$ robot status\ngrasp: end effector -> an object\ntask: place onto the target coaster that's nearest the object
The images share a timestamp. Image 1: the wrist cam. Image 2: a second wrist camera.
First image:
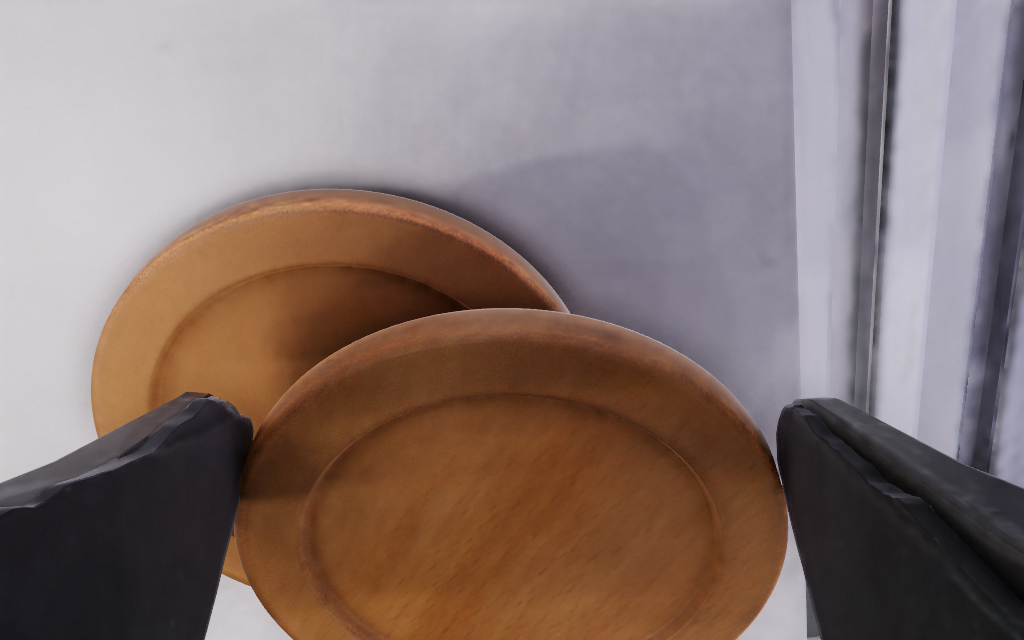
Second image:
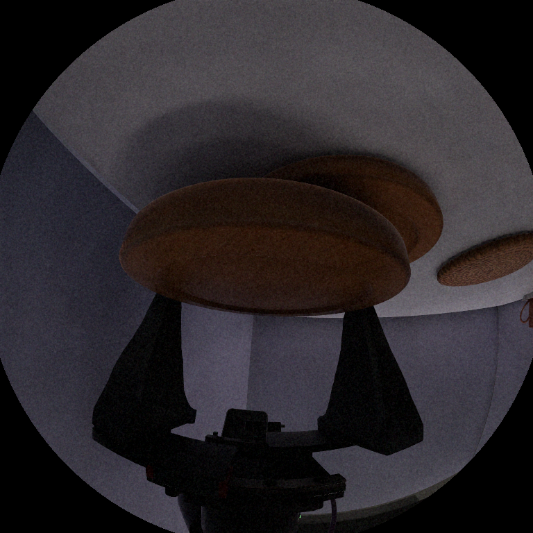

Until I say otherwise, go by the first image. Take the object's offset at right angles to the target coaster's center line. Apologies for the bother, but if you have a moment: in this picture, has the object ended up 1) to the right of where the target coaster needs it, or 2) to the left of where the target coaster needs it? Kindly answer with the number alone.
1

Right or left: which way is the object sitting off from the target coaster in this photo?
right

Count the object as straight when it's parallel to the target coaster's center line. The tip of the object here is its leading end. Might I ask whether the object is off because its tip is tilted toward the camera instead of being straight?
Yes

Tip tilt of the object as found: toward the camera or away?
As found, the tip is tilted 3.5° toward the camera.

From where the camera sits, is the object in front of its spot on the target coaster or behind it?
behind
